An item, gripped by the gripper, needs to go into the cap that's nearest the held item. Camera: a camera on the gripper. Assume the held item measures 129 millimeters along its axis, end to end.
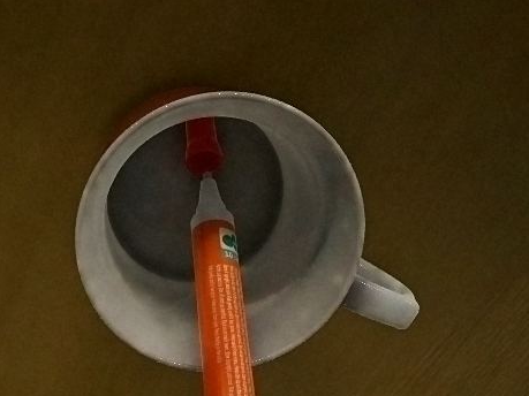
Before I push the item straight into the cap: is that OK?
Not yet. Swing the item's back end 4° away from the camera, pivoting on its leading end. Then push it straight in.
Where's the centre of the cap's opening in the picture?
(204, 162)
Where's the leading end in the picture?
(207, 173)
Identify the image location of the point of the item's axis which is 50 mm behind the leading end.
(217, 275)
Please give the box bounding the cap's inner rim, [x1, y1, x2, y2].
[188, 151, 219, 172]
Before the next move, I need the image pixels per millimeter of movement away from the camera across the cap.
1.7
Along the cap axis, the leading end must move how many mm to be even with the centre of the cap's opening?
4.4 mm
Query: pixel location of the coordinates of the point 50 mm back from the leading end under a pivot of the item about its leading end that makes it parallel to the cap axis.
(218, 280)
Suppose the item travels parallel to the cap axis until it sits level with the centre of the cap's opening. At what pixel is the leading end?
(206, 165)
